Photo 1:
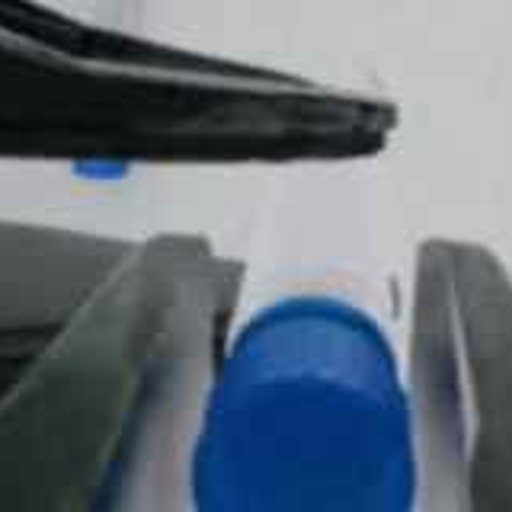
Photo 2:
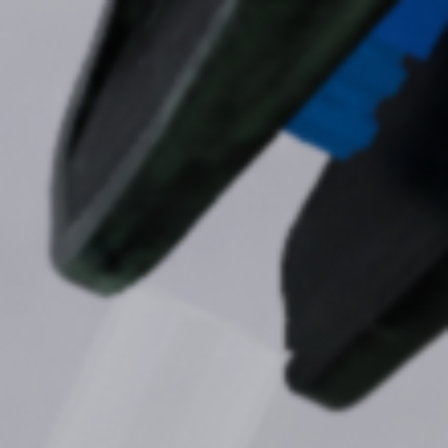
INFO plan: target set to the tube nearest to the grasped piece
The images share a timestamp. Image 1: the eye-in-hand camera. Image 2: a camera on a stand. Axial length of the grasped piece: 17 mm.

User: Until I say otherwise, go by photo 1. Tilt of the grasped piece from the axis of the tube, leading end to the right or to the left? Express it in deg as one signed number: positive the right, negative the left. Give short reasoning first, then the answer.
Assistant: Leading end at (312,367)
10 mm back along its center line: (306,431)
If it were straight, that would be at (309,411)
The difference has a component of 2.1 px to the left
At about 16.66 px/mm, that's 2.1 / 16.66 = 0.1 mm
Its rear end leans asin(0.1 / 10) = 1° that way, so its leading end points to the right
=> 1
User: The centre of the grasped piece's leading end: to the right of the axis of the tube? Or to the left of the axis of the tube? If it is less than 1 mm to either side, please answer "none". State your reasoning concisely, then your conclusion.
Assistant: Leading end at (312,367), tube at (311,352)
Gap along the axis ≈ 13.4 mm
Pushed straight in, it lands at (316,317)
Its miss has a component of 4.9 px to the right
Scale that way ≈ 14.12 px/mm
Offset = 4.9 / 14.12 = 0.3 mm
=> none
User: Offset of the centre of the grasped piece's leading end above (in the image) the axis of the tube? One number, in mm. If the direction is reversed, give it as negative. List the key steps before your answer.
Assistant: Leading end at (312,367), tube at (311,352)
Gap along the axis ≈ 13.4 mm
Pushed straight in, it lands at (316,317)
Its miss has a component of 35.1 px toward the top of the picture
Scale that way ≈ 13.76 px/mm
Offset = 35.1 / 13.76 = 2.6 mm
=> 2.6
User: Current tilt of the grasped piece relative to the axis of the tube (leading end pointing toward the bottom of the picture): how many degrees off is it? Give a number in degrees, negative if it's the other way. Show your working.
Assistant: Leading end at (312,367)
10 mm back along its center line: (306,431)
If it were straight, that would be at (309,411)
The difference has a component of 21.2 px toward the bottom of the picture
At about 16.14 px/mm, that's 21.2 / 16.14 = 1.3 mm
Its rear end leans asin(1.3 / 10) = 7° that way, so its leading end points toward the top of the picture
=> -7
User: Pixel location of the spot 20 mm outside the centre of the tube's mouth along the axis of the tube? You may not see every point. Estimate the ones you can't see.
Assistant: (304,435)
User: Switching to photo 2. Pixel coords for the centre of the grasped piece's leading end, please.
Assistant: (283,127)
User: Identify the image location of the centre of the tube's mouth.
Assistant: (208,315)
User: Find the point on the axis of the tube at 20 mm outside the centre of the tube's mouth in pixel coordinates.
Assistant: (338,39)
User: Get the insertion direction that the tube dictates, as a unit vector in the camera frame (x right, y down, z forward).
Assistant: [-0.42, 0.90, -0.11]
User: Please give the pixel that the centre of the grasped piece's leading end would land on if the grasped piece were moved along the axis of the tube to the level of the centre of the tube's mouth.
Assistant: (197,310)
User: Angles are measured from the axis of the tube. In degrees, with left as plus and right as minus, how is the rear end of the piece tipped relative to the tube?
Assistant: -3°
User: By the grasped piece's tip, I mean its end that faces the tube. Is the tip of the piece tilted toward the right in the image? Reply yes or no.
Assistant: no
